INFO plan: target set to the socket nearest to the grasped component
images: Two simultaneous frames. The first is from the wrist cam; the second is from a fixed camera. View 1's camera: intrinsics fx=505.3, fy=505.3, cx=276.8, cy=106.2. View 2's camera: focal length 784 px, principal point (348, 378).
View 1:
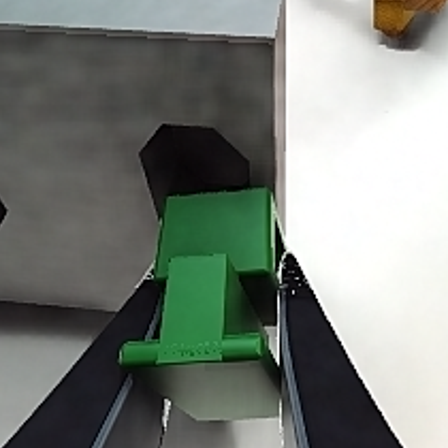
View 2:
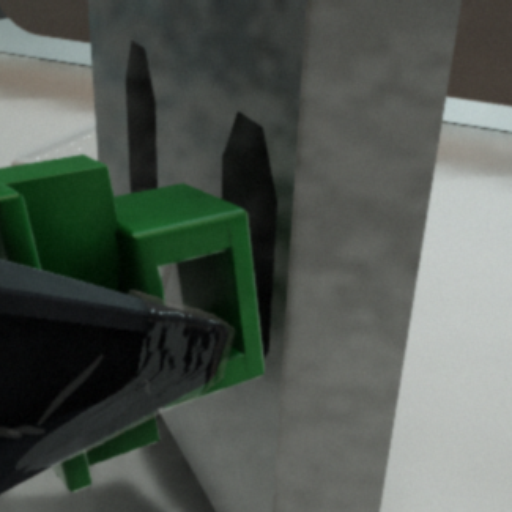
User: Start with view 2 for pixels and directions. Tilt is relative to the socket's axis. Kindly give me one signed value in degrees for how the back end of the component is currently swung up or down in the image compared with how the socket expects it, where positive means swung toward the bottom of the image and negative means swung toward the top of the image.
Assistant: +7°
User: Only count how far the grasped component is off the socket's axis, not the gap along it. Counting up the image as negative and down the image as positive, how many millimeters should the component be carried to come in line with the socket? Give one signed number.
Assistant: -3.8 mm
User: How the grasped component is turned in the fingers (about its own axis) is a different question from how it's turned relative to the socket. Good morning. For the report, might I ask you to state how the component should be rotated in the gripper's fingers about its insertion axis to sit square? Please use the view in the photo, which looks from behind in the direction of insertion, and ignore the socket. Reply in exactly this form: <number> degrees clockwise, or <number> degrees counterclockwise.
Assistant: 8 degrees clockwise
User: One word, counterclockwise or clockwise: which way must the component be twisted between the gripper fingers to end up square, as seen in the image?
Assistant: clockwise
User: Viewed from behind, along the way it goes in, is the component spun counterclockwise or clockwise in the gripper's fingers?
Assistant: counterclockwise
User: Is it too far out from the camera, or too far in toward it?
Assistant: Too far in toward the camera, 7.1 mm.
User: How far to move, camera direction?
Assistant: 7.1 mm away from the camera.
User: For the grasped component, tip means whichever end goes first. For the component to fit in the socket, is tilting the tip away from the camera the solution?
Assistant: No
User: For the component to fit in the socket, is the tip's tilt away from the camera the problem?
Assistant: Yes
